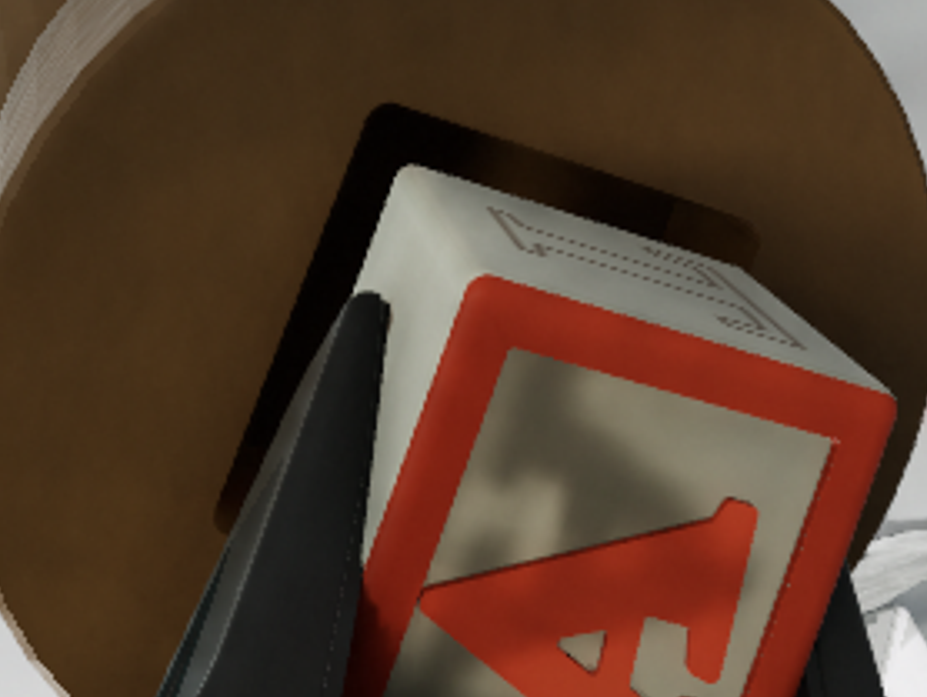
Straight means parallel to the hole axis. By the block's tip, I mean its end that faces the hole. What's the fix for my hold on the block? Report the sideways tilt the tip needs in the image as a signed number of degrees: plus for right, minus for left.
-3°
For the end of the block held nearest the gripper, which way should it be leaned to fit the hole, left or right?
right
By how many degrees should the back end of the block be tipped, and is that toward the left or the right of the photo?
3°, toward the right.
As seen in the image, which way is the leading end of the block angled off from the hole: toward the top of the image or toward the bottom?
bottom
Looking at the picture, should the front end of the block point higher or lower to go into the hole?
higher
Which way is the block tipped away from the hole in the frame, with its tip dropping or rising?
dropping
